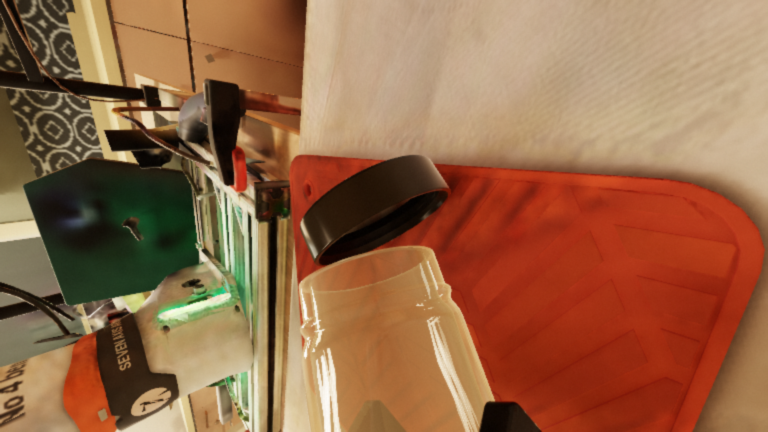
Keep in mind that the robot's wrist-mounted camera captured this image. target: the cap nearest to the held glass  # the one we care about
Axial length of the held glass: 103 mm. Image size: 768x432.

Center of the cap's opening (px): (385, 230)
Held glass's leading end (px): (368, 272)
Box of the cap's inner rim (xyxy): [318, 190, 448, 265]
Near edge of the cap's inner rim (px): (382, 211)
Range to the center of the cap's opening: 8.7 cm
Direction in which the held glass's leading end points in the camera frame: [-0.26, -0.87, 0.41]
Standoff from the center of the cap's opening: 9.3 mm
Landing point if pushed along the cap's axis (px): (356, 248)
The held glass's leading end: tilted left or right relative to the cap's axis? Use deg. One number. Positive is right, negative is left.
+12
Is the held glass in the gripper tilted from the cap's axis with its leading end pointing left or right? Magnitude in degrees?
Right, 12°
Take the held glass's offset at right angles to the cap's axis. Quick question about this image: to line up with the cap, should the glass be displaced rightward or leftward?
It should be displaced rightward.
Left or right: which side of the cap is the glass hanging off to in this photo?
left
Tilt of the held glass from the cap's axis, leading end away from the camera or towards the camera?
Away
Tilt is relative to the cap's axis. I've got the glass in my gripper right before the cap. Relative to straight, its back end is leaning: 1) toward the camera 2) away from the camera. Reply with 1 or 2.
1
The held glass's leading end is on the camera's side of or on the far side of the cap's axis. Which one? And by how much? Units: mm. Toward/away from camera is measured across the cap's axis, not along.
Far side, 3.0 mm
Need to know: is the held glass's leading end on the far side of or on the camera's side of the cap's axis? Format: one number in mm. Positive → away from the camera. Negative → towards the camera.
+3.0
